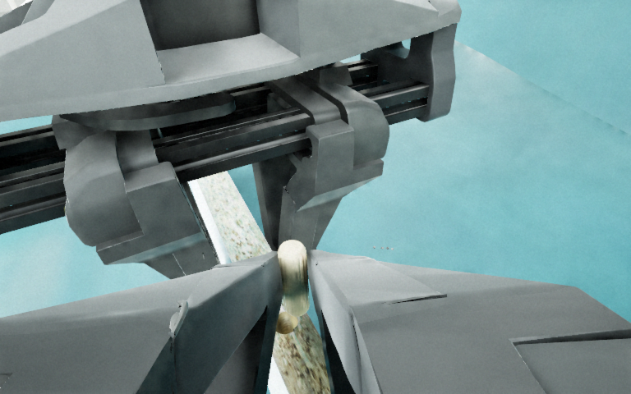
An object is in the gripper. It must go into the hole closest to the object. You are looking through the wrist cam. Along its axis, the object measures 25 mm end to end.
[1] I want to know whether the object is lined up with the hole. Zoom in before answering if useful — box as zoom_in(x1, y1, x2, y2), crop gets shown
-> zoom_in(230, 230, 360, 360)
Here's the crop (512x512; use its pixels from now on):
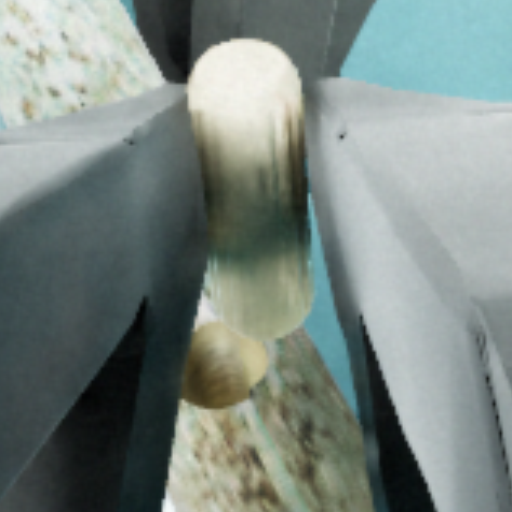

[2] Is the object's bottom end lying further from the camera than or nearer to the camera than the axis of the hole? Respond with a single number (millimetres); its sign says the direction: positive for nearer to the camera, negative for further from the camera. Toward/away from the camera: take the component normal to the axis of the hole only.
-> +0.9

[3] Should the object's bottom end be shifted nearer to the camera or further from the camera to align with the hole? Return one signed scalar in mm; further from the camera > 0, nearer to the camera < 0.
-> +0.9

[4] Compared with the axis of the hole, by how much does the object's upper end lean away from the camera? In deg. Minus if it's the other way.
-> +6.2

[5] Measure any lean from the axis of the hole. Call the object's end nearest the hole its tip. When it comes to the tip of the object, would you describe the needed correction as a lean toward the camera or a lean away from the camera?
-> Away
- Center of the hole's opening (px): (219, 363)
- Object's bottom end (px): (265, 312)
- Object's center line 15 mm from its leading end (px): (251, 168)
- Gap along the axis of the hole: 7.0 mm
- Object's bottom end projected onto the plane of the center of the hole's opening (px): (270, 365)
